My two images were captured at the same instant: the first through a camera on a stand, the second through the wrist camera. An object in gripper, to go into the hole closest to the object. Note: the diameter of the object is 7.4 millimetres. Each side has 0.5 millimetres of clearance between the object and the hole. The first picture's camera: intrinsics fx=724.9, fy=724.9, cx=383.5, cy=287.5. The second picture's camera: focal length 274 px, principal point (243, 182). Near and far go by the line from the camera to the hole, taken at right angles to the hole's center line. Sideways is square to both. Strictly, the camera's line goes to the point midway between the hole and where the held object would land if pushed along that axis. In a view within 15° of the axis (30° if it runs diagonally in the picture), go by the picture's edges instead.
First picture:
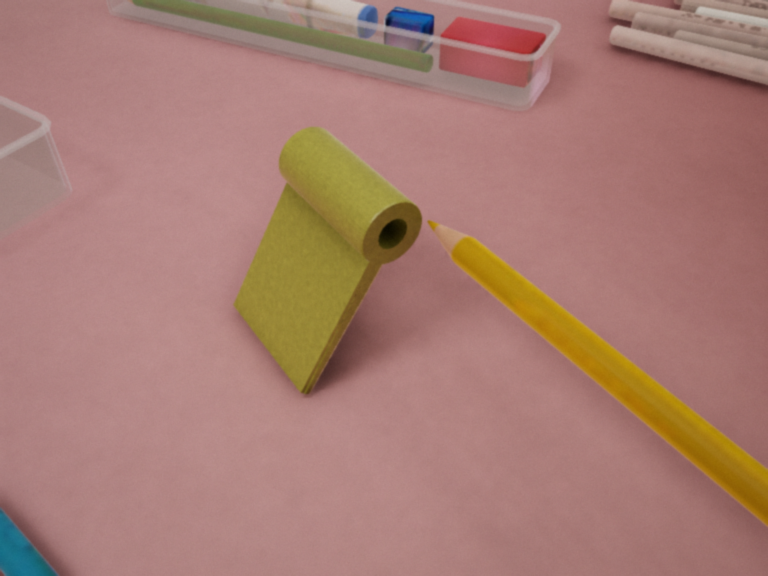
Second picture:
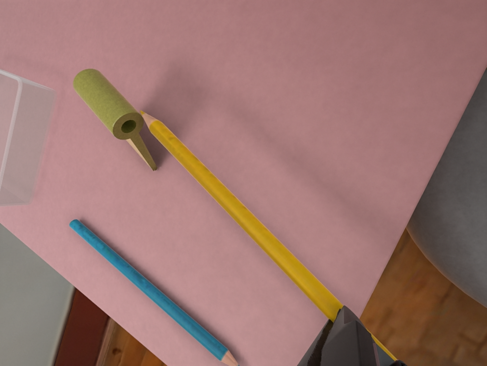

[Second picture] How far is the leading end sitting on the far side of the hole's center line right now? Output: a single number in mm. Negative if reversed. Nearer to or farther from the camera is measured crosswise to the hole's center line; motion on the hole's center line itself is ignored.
-3.6
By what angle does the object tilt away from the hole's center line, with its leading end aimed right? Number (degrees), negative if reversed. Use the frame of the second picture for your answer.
0
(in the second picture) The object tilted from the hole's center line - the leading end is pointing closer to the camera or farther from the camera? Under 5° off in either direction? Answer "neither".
neither
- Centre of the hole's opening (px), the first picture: (392, 234)
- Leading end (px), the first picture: (428, 221)
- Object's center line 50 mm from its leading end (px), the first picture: (580, 345)
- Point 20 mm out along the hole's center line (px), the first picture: (445, 281)
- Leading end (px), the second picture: (140, 110)
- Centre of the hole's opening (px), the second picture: (128, 126)
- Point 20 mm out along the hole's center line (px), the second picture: (150, 151)
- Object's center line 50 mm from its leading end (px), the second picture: (202, 174)
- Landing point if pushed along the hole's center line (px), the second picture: (140, 110)
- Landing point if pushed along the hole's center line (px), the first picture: (427, 220)
